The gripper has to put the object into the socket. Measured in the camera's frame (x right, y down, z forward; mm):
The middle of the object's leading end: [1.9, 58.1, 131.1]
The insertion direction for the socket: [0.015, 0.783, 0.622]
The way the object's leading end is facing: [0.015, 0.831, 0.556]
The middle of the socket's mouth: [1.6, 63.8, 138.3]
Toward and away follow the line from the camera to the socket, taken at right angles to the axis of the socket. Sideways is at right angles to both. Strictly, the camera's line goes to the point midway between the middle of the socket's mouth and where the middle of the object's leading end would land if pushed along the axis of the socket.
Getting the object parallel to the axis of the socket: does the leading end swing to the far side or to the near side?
far side
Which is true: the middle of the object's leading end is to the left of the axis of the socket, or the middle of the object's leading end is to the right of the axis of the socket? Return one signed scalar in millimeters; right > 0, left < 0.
0.4
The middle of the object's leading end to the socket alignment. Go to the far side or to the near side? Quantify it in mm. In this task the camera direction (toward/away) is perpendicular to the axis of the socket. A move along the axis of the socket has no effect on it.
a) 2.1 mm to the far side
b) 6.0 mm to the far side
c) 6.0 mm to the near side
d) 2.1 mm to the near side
a
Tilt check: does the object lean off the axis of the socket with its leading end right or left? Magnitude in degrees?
0°
